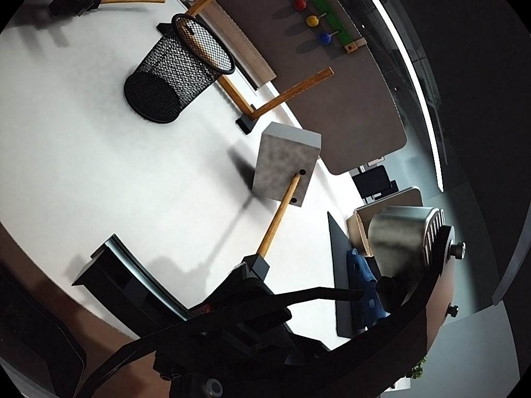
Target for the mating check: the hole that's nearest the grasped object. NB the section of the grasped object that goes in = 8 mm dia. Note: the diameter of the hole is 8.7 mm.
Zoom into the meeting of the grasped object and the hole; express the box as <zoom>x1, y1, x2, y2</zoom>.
<zoom>250, 120, 350, 220</zoom>
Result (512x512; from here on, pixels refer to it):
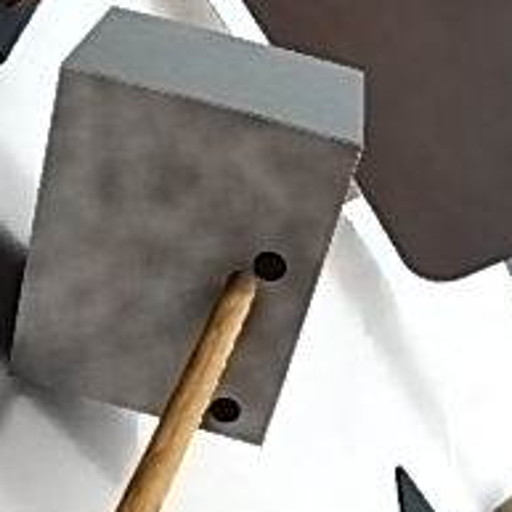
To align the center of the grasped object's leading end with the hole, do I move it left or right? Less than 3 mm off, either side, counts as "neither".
Right
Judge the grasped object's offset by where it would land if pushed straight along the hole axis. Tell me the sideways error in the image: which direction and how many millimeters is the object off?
Left, 6.0 mm
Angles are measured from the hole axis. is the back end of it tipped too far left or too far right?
left
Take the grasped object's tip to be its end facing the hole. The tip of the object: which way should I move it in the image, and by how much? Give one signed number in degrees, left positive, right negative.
5.2°
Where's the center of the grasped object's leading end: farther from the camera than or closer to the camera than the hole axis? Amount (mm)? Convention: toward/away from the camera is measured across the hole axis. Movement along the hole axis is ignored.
Farther, 5.4 mm
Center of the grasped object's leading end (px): (243, 282)
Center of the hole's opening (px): (269, 266)
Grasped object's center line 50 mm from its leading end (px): (199, 377)
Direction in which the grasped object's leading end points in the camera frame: [0.32, -0.52, 0.79]
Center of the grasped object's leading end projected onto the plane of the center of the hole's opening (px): (243, 278)
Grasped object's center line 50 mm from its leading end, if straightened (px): (218, 384)
